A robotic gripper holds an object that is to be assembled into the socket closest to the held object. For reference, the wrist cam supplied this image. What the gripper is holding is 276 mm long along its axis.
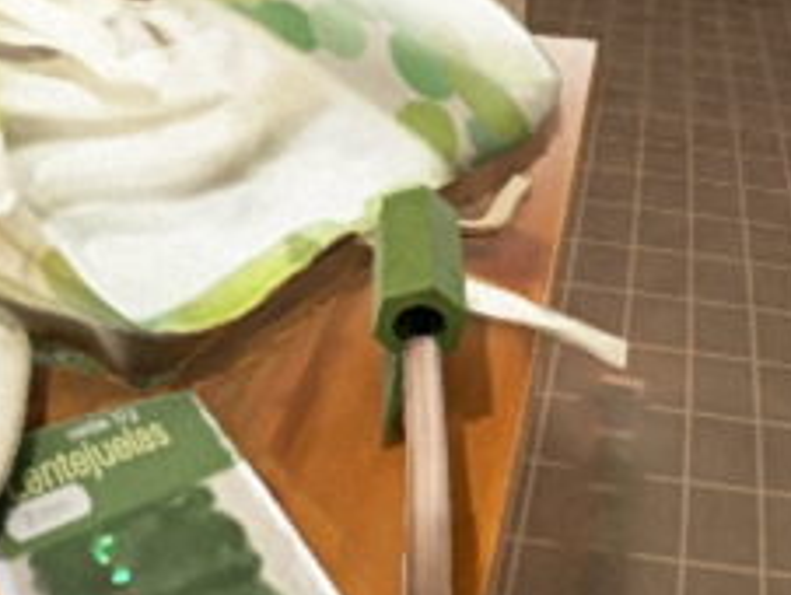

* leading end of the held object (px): [421, 349]
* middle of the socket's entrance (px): [419, 326]
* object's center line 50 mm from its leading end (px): [425, 474]
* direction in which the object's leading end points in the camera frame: [-0.02, -0.59, 0.81]
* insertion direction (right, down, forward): [-0.03, -0.68, 0.74]
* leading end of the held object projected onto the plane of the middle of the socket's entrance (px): [420, 335]
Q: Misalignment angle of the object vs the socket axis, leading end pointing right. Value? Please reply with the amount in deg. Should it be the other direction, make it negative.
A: 0
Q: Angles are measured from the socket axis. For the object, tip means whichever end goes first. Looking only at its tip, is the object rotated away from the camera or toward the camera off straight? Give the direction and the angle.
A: Away from the camera, 6°
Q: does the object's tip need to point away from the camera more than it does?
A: no
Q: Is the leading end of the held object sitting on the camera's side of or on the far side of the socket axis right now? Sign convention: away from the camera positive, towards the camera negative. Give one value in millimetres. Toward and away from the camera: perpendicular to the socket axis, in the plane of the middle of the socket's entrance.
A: 3
